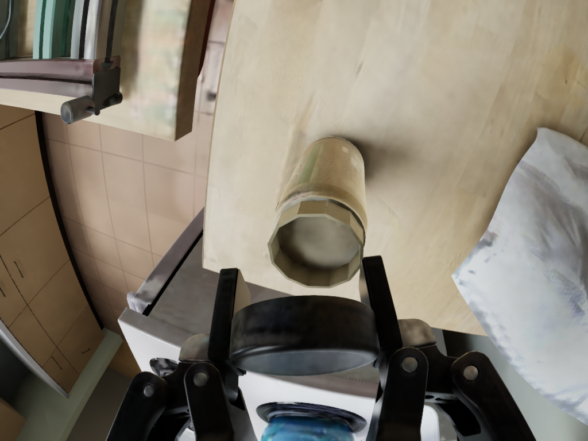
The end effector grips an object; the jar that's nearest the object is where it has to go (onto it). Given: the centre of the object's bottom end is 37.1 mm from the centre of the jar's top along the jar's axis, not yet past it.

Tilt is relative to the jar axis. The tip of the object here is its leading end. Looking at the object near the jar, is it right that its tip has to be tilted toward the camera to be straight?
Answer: No

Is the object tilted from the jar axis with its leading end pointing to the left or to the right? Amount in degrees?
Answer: 12 deg left

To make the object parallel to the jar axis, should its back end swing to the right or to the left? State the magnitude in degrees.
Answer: 12 deg left

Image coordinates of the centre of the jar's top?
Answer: (315, 254)

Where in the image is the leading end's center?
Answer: (303, 322)

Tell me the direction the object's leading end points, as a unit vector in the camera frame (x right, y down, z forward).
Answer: [-0.03, -0.75, 0.66]

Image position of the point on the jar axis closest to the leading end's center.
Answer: (302, 322)

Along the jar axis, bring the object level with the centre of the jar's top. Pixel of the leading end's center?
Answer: (315, 255)

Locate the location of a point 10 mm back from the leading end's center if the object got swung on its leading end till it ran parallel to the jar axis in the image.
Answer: (298, 346)
